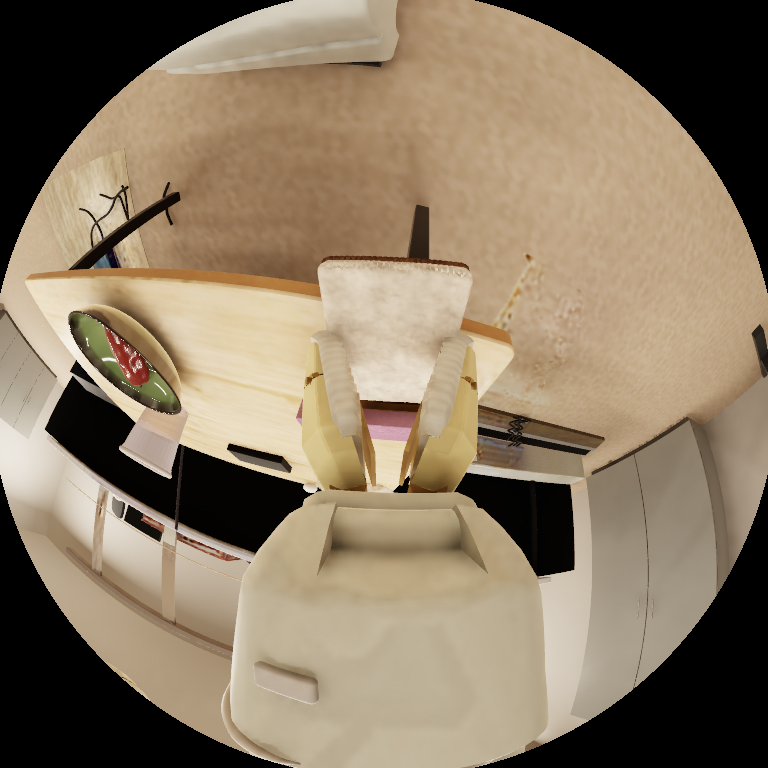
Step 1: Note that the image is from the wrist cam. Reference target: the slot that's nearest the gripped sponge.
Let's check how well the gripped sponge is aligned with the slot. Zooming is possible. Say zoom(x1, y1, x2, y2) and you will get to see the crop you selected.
zoom(300, 230, 510, 440)
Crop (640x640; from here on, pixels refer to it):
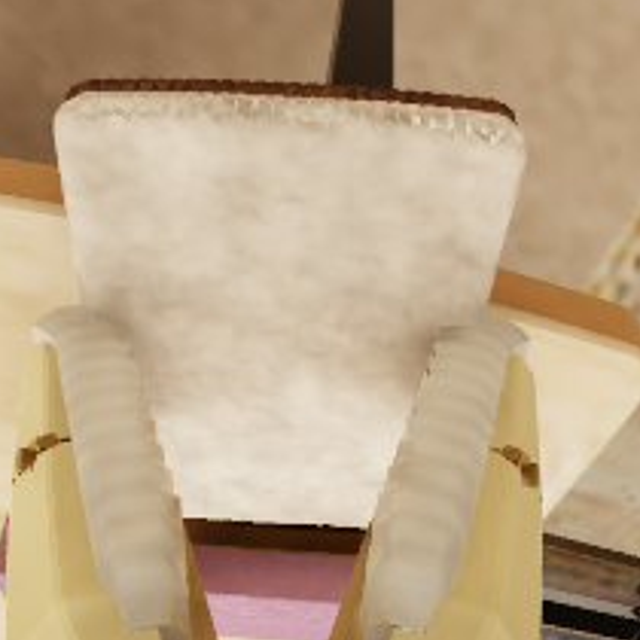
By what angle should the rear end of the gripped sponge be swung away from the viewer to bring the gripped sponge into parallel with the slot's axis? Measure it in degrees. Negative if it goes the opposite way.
1
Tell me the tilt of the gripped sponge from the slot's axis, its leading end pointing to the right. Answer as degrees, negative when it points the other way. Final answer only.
-7
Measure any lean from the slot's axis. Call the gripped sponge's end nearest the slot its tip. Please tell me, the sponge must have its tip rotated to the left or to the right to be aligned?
To the right.
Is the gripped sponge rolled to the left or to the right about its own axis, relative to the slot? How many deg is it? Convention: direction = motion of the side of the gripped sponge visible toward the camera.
right, 6 degrees
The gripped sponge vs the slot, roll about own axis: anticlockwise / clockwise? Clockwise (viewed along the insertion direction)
anticlockwise
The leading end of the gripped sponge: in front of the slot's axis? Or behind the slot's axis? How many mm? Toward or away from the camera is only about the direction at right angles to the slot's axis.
0 mm
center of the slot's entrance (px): [274, 521]
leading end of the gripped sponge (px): [271, 503]
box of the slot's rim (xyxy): [125, 486, 425, 558]
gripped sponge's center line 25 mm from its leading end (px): [274, 438]
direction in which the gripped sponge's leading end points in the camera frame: [-0.01, 0.60, 0.80]
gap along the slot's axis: 8 mm
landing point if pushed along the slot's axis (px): [274, 521]
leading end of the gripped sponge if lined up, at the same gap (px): [271, 503]
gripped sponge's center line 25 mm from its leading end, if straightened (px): [259, 438]
